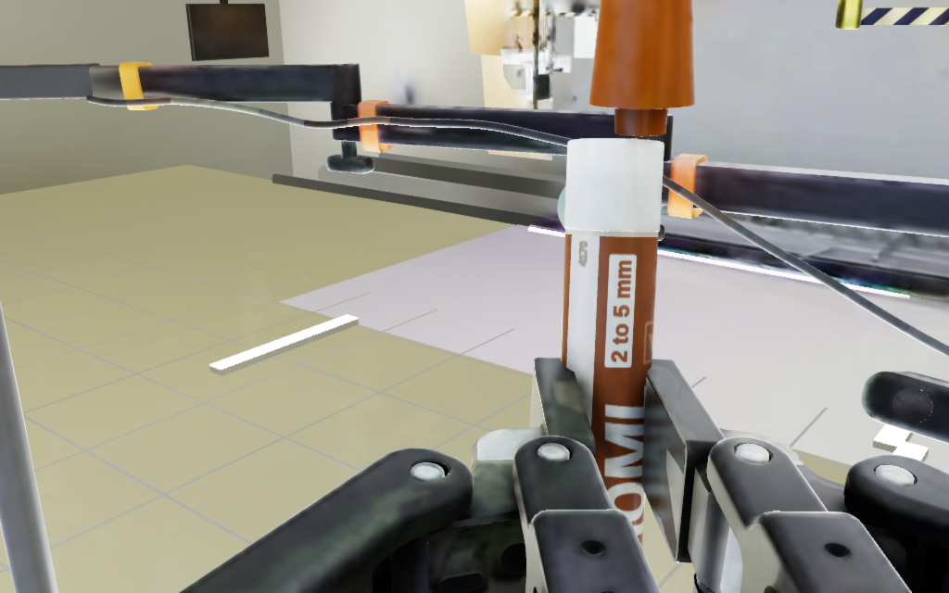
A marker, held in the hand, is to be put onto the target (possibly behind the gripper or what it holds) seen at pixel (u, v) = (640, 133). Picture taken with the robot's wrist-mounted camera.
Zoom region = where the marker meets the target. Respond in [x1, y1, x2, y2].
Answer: [500, 90, 700, 290]
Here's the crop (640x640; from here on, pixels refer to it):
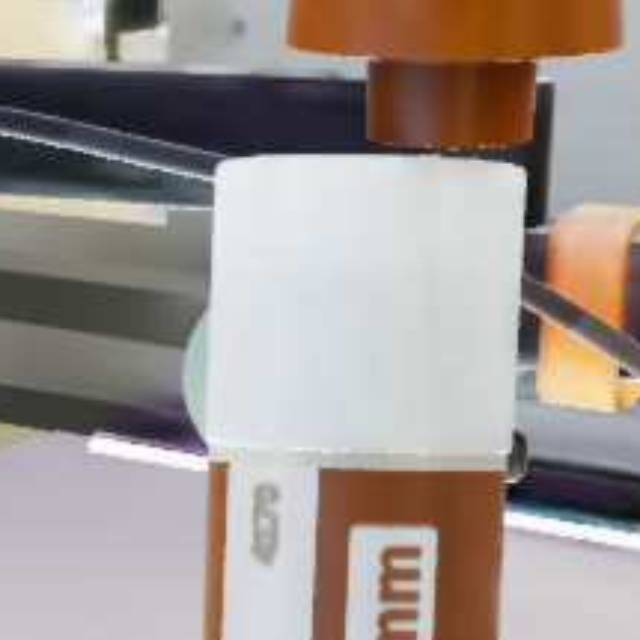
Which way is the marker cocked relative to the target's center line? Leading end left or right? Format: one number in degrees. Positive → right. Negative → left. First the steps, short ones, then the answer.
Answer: Leading end at (369, 165)
20 mm back along its center line: (354, 507)
If it were straight, that would be at (358, 496)
The difference has a component of 2.7 px left
At about 16.94 px/mm, that's 2.7 / 16.94 = 0.2 mm
Its tail end leans asin(0.2 / 20) = 1° that way, so its leading end points right
So: 1
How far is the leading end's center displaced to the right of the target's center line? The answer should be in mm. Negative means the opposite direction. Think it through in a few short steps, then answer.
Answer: Leading end at (369, 165), target at (448, 138)
Gap along the axis ≈ 2.1 mm
Pushed straight on, it lands at (371, 129)
Its miss has a component of 78.1 px left
Scale that way ≈ 17.72 px/mm
Offset = 78.1 / 17.72 = 4.4 mm
So: -4.4
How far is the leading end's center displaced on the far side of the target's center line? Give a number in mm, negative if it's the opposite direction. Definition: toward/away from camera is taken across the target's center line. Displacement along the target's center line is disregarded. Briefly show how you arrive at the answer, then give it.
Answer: Leading end at (369, 165), target at (448, 138)
Gap along the axis ≈ 2.1 mm
Pushed straight on, it lands at (371, 129)
Its miss has a component of 8.1 px to the far side
Scale that way ≈ 2.26 px/mm
Offset = 8.1 / 2.26 = 3.6 mm
So: 3.6
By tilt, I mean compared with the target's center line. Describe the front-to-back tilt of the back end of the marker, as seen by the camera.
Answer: Leaning toward the camera
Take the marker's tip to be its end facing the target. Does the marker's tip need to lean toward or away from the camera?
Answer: It needs to lean toward the camera.
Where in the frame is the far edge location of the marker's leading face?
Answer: (371, 176)
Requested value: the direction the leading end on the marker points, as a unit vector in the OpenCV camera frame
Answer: [0.03, -0.99, -0.11]
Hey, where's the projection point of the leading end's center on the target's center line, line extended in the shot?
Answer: (447, 175)
